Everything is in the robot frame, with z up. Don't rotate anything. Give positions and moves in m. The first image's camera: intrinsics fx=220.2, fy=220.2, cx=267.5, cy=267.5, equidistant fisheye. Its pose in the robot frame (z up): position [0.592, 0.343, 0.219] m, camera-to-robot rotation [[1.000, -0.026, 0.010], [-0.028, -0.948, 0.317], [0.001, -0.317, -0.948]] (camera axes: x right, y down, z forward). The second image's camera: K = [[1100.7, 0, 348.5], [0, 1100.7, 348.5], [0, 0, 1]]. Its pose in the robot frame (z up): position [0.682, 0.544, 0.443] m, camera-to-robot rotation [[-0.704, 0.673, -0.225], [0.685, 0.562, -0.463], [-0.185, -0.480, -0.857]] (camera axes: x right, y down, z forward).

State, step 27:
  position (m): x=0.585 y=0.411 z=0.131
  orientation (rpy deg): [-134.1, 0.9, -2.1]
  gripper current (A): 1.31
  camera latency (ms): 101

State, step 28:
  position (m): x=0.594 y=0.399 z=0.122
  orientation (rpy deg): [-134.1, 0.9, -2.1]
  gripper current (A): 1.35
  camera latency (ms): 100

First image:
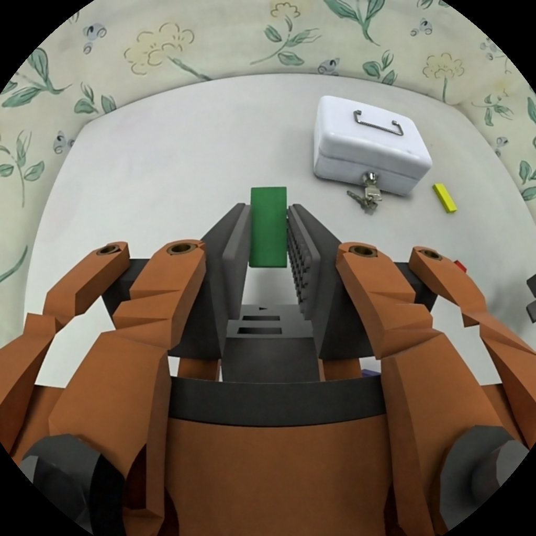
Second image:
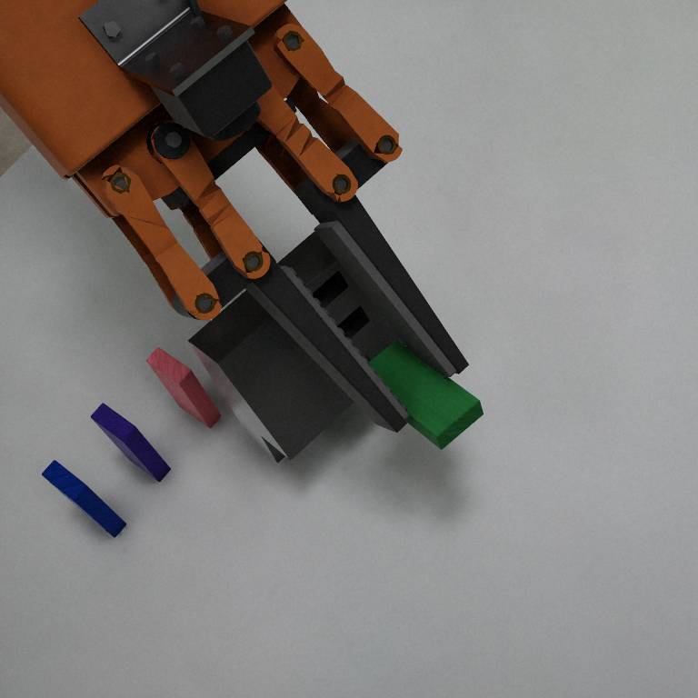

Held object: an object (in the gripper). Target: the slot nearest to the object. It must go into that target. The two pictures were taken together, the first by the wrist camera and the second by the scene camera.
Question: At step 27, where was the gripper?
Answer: x=0.585 y=0.411 z=0.131
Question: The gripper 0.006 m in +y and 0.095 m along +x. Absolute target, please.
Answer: x=0.689 y=0.405 z=0.122
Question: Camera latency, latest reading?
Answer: 100 ms
